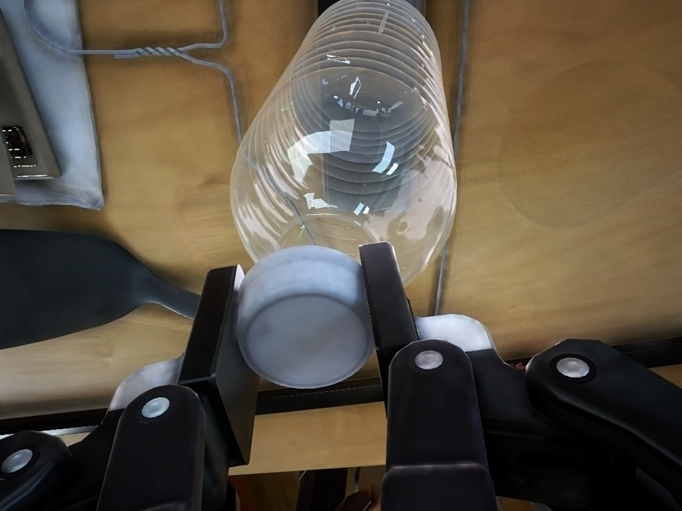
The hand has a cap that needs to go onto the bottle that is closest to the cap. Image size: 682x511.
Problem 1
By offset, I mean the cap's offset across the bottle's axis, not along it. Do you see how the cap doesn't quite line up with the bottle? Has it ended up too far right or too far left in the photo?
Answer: It's ended up too far left.
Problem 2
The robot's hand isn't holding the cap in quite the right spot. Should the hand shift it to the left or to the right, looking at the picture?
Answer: It should shift it to the right.
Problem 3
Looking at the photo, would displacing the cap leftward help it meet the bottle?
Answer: No
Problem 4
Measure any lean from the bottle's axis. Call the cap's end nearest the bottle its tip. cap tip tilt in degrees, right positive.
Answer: -9
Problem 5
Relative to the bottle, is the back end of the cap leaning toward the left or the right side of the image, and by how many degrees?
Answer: Toward the right side, 9 degrees
